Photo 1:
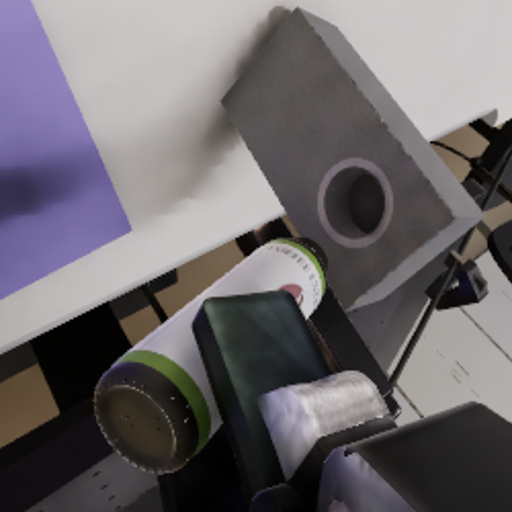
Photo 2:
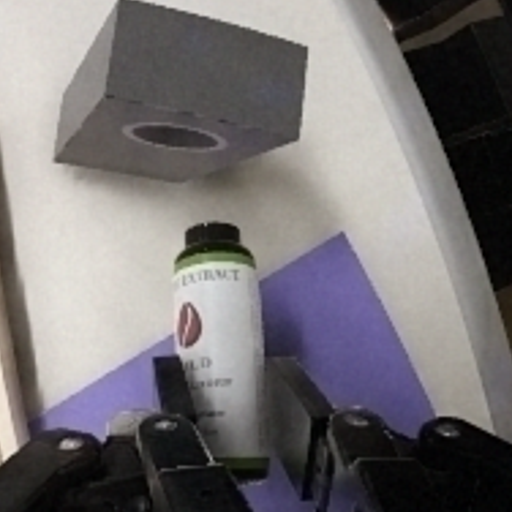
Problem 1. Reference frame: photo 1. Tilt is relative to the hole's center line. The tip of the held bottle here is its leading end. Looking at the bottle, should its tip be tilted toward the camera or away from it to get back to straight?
toward
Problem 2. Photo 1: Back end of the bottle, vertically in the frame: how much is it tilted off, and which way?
20°, down
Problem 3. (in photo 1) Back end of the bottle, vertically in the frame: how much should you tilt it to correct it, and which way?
20°, up
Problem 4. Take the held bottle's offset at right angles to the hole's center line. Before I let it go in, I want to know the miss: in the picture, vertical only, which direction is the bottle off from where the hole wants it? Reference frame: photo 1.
Down
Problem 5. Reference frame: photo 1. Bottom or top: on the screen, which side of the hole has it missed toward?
bottom
